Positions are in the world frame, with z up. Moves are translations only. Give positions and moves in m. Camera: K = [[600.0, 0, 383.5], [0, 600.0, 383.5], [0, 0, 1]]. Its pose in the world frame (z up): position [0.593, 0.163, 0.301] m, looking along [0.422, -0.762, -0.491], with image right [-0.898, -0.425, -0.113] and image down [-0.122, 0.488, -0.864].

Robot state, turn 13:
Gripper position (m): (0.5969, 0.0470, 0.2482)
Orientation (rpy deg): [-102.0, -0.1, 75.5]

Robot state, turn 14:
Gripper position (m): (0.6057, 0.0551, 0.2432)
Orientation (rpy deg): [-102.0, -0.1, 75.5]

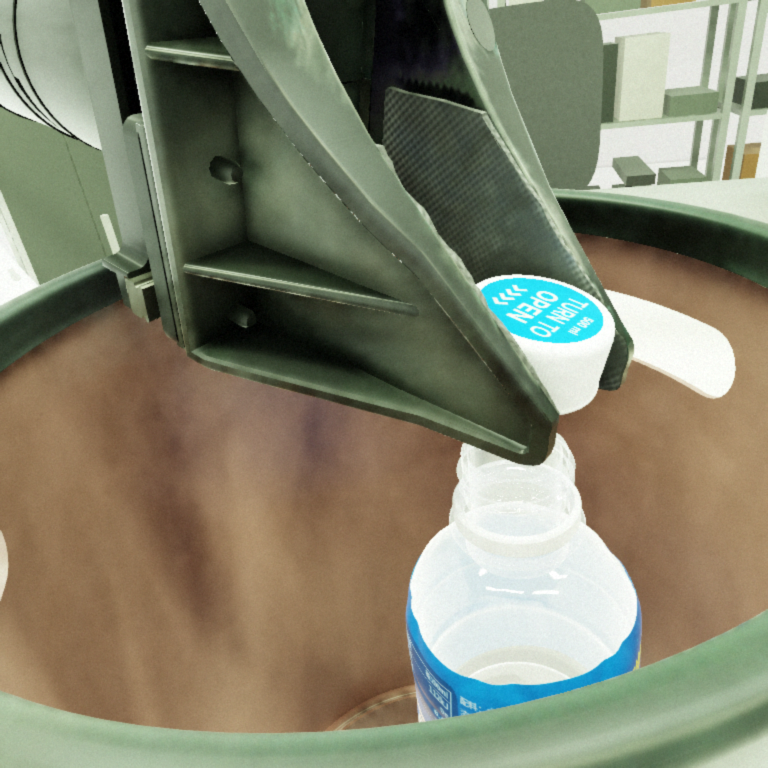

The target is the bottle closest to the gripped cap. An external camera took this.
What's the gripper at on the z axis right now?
0.2432 m
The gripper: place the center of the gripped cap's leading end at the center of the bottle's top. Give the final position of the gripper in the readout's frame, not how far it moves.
(0.6079, 0.0547, 0.2214)
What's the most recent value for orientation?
[-102.0, -0.1, 75.5]
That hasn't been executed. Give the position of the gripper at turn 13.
(0.5969, 0.0470, 0.2482)
